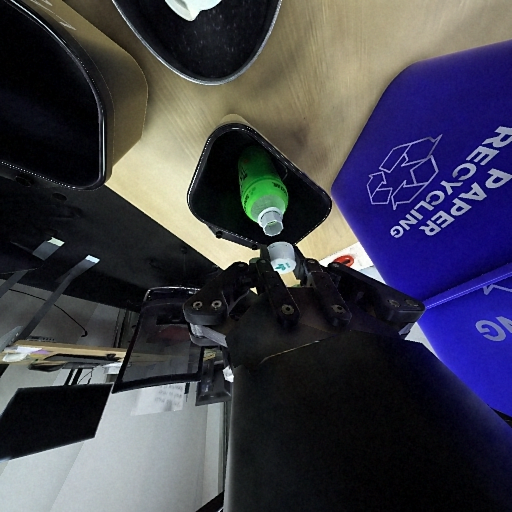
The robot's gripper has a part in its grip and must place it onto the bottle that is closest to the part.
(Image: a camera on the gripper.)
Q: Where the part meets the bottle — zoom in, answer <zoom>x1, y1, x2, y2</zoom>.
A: <zoom>230, 210, 330, 310</zoom>
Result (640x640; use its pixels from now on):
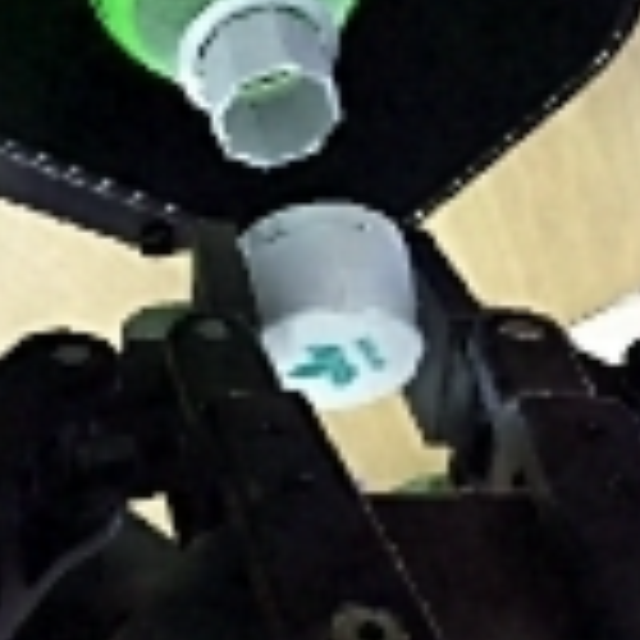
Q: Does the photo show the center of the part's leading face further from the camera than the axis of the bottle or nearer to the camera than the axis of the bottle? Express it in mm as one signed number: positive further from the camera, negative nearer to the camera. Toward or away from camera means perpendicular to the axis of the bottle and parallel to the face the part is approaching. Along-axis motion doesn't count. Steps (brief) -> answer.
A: Leading end at [315, 260], bottle at [277, 118]
Gap along the axis ≈ 30.9 mm
Pushed straight on, it lands at [279, 139]
Its miss has a component of 21.0 px further from the camera
Scale that way ≈ 4.01 px/mm
Offset = 21.0 / 4.01 = 5.2 mm
=> 5.2
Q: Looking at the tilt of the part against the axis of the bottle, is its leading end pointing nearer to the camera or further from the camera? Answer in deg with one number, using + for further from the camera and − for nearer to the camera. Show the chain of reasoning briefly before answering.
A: Leading end at [315, 260]
20 mm back along its center line: [329, 360]
If it were straight, that would be at [343, 355]
The difference has a component of 2.0 px further from the camera
At about 3.64 px/mm, that's 2.0 / 3.64 = 0.5 mm
Its rear end leans asin(0.5 / 20) = 1° that way, so its leading end points nearer to the camera
=> -1
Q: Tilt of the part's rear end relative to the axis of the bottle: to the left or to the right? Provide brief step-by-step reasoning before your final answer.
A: Leading end at [315, 260]
20 mm back along its center line: [329, 360]
If it were straight, that would be at [343, 355]
The difference has a component of 14.4 px to the left
At about 6.53 px/mm, that's 14.4 / 6.53 = 2.2 mm
Its rear end leans asin(2.2 / 20) = 6° that way, so its leading end points to the right
=> Left
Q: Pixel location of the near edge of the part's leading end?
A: [297, 203]
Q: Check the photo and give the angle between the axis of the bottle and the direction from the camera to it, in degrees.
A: 42°
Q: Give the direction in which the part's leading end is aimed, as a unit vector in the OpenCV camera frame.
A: [-0.02, -0.80, 0.60]
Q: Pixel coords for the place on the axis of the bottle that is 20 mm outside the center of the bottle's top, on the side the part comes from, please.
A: [299, 193]
